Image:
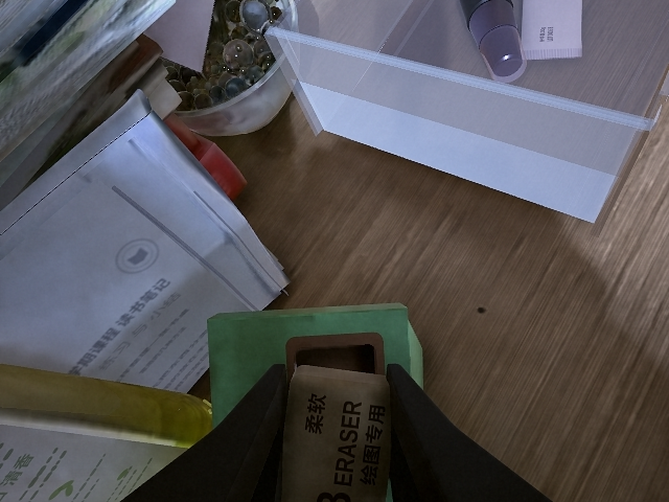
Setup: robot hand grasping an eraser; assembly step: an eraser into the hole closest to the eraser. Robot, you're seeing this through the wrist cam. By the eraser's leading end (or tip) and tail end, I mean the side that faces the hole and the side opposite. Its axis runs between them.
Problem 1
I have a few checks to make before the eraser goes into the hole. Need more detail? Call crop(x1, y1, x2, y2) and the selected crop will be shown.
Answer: crop(220, 262, 460, 502)
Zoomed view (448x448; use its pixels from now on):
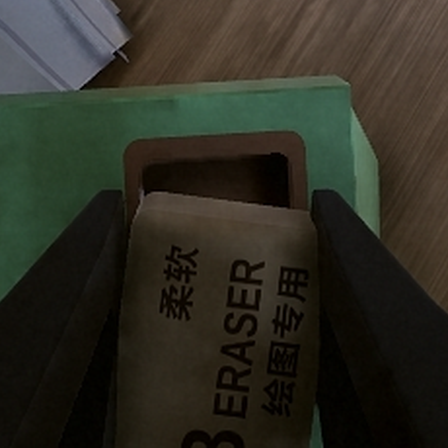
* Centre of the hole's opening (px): (221, 276)
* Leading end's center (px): (215, 343)
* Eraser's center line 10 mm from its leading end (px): (214, 373)
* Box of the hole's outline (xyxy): [137, 152, 304, 400]
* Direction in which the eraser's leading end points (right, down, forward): [0.01, 0.04, 1.00]
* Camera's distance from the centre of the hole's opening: 15.5 cm
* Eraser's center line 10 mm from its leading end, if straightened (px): (216, 376)
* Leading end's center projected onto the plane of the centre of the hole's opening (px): (211, 273)
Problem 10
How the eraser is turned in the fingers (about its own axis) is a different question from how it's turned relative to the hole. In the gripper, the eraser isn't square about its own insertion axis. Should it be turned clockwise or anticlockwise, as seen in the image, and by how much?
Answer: anticlockwise, 8°
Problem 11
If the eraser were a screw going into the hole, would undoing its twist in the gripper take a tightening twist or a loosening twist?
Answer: It would take a loosening twist of 8 degrees.
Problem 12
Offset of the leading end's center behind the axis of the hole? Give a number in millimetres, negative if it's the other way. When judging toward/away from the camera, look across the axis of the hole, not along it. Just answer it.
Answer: -1
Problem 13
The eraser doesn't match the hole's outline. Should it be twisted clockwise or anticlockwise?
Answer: anticlockwise
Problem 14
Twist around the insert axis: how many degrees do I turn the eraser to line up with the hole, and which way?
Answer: 10°, counterclockwise
